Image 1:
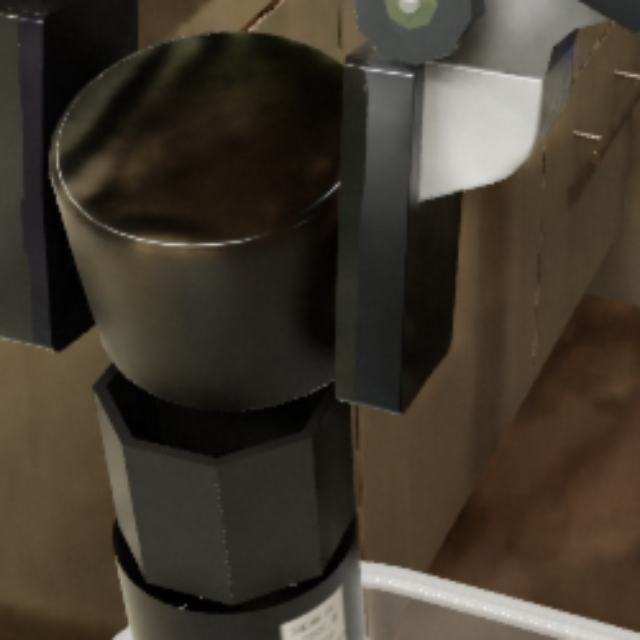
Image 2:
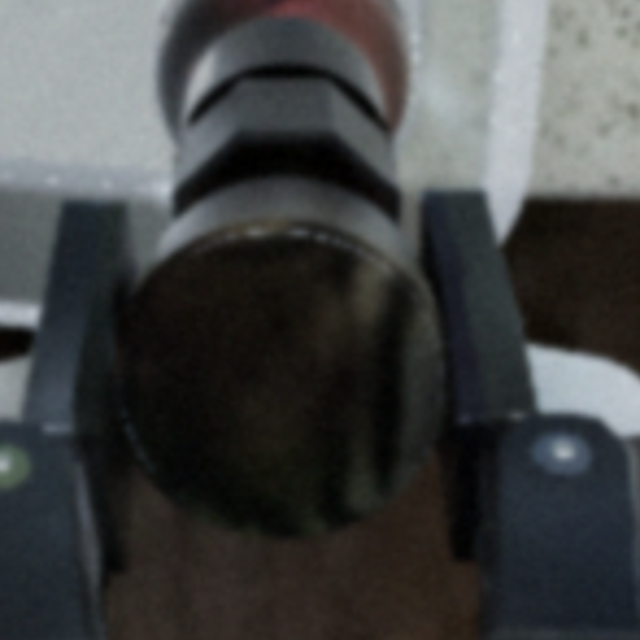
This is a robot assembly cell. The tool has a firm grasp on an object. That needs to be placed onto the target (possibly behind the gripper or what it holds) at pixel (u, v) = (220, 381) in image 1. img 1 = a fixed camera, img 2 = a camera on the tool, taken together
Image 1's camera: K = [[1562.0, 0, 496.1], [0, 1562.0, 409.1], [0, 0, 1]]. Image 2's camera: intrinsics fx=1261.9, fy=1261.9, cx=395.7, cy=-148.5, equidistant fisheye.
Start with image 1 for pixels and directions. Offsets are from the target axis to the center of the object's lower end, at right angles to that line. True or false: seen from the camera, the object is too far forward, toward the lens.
False
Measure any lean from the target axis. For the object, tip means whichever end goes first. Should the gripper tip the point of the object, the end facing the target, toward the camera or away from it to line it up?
Toward the camera
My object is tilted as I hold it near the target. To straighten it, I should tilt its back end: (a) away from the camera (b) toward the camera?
a
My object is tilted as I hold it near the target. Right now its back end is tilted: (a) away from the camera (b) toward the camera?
b
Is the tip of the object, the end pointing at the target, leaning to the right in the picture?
Yes
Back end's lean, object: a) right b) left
b
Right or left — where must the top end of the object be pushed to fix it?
It must be pushed to the right.
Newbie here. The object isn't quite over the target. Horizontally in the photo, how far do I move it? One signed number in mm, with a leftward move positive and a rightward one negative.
+4.0 mm
